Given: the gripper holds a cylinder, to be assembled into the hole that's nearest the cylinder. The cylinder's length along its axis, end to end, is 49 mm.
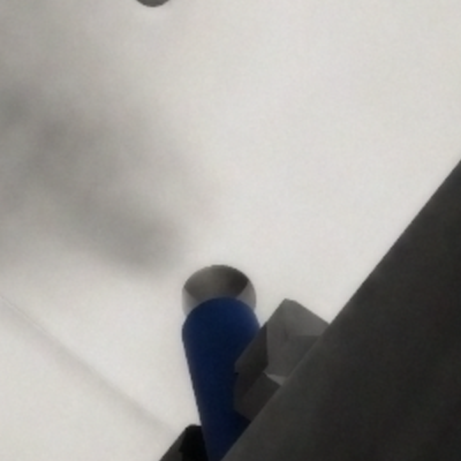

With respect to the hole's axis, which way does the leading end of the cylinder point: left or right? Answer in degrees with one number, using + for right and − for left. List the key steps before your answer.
Leading end at [219, 329]
20 mm back along its center line: [239, 395]
If it were straight, that would be at [226, 388]
The difference has a component of 11.7 px right
At about 5.57 px/mm, that's 11.7 / 5.57 = 2.1 mm
Its rear end leans asin(2.1 / 20) = 6° that way, so its leading end points left
Answer: -6
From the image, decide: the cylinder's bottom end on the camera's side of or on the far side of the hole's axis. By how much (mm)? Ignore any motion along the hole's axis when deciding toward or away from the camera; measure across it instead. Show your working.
Leading end at [219, 329], hole at [218, 299]
Gap along the axis ≈ 18.9 mm
Pushed straight in, it lands at [214, 285]
Its miss has a component of 14.3 px towards the camera
Scale that way ≈ 4.07 px/mm
Offset = 14.3 / 4.07 = 3.5 mm
Answer: camera's side, 3.5 mm
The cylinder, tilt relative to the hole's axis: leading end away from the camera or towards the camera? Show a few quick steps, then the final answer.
If it were straight, the cylinder would be seen about 30° from end-on
It's seen about 36° from end-on
Its rear end leans 36 - 30 = 6° away from the camera, so its leading end points towards the camera
Answer: towards
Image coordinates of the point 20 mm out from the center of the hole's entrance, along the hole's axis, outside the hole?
[224, 348]
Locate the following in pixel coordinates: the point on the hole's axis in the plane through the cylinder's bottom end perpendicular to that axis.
[223, 345]
